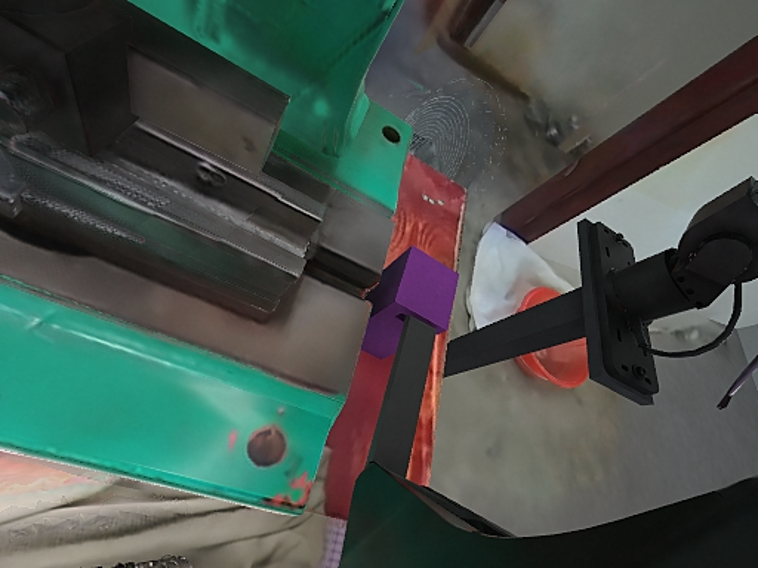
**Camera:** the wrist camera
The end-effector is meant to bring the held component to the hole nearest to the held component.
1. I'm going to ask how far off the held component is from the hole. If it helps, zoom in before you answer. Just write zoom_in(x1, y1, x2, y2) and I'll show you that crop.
zoom_in(350, 260, 540, 450)
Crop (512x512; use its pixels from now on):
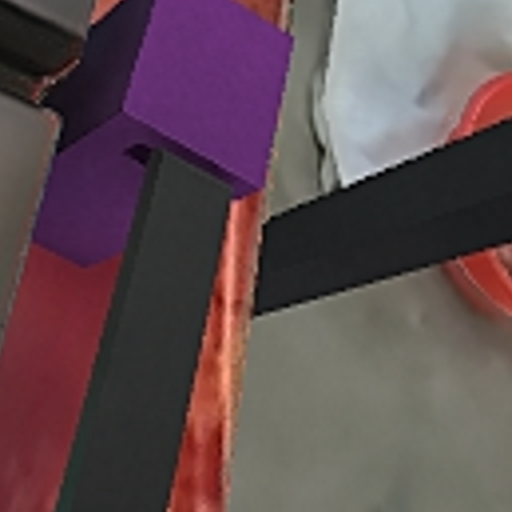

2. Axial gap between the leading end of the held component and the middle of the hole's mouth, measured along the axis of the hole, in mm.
2.4 mm

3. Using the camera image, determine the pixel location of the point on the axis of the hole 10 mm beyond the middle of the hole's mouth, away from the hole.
x=158, y=215

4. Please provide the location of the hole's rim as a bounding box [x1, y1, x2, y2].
[121, 143, 216, 196]

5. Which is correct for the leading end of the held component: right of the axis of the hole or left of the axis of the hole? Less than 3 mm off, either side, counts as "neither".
right

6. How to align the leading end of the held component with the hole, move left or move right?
left

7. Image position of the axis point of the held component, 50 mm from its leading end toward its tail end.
x=129, y=441

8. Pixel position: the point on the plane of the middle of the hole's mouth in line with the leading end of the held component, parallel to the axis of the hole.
x=196, y=157

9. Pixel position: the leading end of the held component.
x=194, y=168

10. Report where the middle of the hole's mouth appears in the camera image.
x=170, y=170

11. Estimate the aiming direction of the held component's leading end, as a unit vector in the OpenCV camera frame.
[0.27, -0.79, 0.55]

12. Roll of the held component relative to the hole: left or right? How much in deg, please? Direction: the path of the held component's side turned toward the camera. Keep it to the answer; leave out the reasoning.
left, 1 degree

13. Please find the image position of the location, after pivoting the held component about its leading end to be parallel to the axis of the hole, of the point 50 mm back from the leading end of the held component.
x=125, y=440

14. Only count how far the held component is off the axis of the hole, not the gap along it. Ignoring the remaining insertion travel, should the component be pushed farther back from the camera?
Yes.

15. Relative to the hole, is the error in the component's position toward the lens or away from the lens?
Toward the lens
